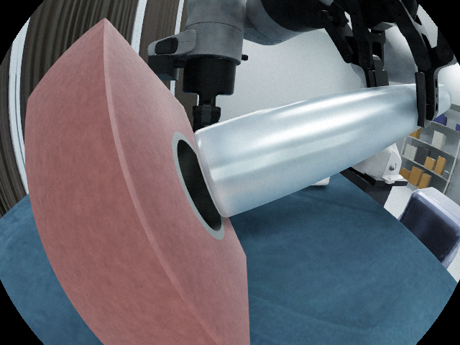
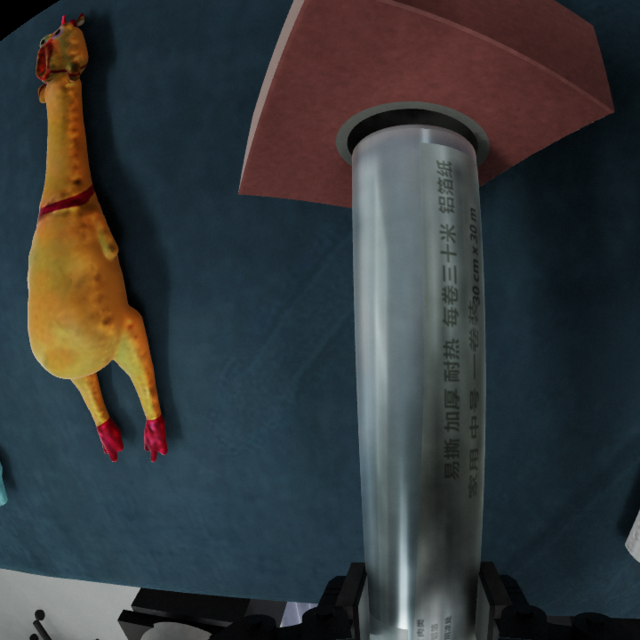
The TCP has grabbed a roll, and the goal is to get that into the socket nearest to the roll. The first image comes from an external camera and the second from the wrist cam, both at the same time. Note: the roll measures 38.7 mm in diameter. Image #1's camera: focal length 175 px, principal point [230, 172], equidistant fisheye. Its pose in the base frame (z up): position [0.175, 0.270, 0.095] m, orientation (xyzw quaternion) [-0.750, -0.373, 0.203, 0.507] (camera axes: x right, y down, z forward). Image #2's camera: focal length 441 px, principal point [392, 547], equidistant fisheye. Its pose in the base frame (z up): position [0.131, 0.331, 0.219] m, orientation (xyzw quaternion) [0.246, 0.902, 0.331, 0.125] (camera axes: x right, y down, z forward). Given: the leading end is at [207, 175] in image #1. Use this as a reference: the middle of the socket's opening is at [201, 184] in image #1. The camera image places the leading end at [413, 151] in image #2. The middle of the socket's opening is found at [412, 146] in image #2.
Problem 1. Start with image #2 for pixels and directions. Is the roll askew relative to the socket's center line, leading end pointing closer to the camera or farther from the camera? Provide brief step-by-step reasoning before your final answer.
If it were straight, the roll would be seen about 54° from end-on
It's seen about 59° from end-on
Its tail end leans 59 - 54 = 5° farther from the camera, so its leading end points closer to the camera
Final answer: closer

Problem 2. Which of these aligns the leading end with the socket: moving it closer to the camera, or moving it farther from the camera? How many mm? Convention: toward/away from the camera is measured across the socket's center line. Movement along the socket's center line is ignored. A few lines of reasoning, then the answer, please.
Image #2: leading end at [413, 151], socket at [412, 146]
Image #1: leading end at [207, 175], socket at [201, 184]
Let g be the gap along the axis, d the offset away from image #2's camera, and s the offset to the right in image #2
s ≈ 0.3 mm
In image #2 it looks 1.5 mm out along the axis: 0.8 g + 0.6 d = 1.5
In image #1 it looks -2.5 mm across the axis (down is positive): 0.92 d - 0.4 s = -2.5
Solving: g = 3.8 mm, d = -2.6 mm
Final answer: 2.6 mm farther
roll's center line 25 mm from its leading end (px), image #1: [262, 156]
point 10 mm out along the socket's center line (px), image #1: [222, 175]
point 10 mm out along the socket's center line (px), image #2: [411, 169]
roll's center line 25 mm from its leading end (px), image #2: [416, 216]
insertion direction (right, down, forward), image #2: [0.04, -0.96, -0.26]
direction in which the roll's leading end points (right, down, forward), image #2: [-0.02, -0.94, -0.35]
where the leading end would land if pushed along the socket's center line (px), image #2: [414, 142]
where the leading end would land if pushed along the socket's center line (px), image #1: [198, 179]

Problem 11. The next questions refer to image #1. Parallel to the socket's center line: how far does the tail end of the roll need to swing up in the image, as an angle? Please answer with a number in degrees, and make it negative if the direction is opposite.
4

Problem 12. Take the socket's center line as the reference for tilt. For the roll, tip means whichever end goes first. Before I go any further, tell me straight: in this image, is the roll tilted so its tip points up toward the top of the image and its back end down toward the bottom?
Yes
